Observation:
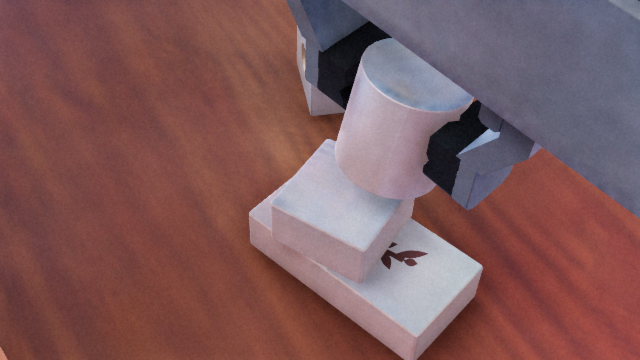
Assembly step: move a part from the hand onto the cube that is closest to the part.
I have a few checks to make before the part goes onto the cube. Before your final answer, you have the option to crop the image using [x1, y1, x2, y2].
[200, 0, 550, 350]
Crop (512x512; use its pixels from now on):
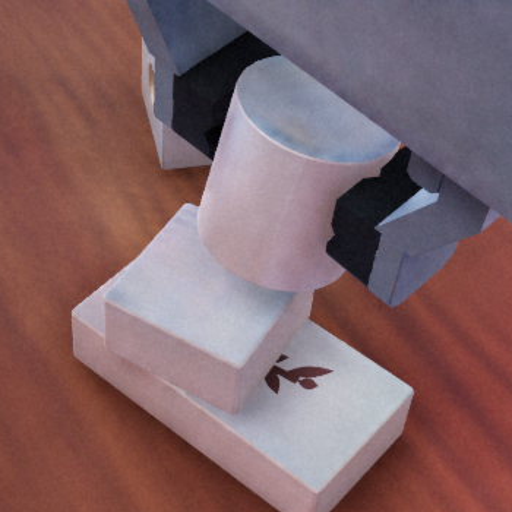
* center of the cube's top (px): x=212, y=279
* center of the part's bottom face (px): x=274, y=235
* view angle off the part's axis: 49.7 degrees
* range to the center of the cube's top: 22.9 cm
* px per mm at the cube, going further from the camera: 4.1
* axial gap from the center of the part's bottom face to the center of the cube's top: 8.0 mm
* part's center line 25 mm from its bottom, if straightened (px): x=287, y=132
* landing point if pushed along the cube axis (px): x=270, y=264
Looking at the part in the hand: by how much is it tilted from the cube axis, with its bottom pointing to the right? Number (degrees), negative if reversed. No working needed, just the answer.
-9.8
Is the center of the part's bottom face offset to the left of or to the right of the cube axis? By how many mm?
right, 10.4 mm
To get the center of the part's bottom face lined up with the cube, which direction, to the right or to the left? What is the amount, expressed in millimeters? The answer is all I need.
left, 10.4 mm
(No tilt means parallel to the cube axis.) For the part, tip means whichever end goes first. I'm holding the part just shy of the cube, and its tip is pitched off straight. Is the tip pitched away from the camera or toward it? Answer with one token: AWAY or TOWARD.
TOWARD
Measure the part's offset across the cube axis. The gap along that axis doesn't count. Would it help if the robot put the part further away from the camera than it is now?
No
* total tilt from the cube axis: 11.1 degrees
